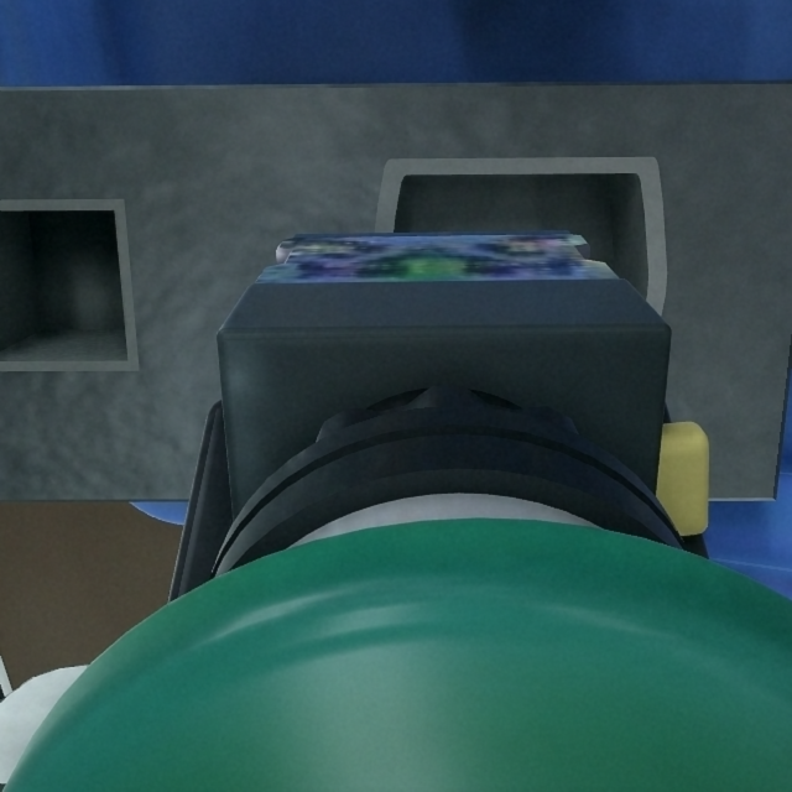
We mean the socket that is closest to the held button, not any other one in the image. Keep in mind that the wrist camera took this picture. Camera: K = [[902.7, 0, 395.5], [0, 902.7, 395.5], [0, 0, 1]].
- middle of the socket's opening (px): (517, 284)
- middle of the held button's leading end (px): (431, 352)
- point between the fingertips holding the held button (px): (434, 454)
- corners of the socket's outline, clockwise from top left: (386, 175), (655, 173), (640, 388), (388, 389)
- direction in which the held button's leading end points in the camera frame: [0.01, -0.36, 0.93]
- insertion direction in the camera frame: [0.01, -0.27, 0.96]
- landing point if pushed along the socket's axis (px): (425, 297)
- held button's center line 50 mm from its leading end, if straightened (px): (450, 537)
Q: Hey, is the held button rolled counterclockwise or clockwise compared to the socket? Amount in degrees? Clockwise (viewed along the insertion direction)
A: counterclockwise, 0.4°
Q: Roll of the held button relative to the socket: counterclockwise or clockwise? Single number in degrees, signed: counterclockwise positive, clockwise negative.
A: +0.4
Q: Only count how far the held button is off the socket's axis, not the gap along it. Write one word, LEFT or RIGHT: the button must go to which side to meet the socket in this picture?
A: RIGHT
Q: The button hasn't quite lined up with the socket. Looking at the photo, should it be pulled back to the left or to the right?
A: It should be pulled back to the right.
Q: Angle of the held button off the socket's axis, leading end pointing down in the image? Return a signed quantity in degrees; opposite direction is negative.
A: -5.4
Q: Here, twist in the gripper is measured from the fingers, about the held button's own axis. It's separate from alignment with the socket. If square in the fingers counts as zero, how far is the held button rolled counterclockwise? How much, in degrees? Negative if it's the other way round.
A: -1.0
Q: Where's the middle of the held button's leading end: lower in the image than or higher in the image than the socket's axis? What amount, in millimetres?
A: lower, 2.0 mm
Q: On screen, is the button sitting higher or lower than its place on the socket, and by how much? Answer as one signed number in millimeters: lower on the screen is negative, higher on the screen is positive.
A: -2.0 mm
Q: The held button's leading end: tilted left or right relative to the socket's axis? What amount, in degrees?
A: right, 0.1°
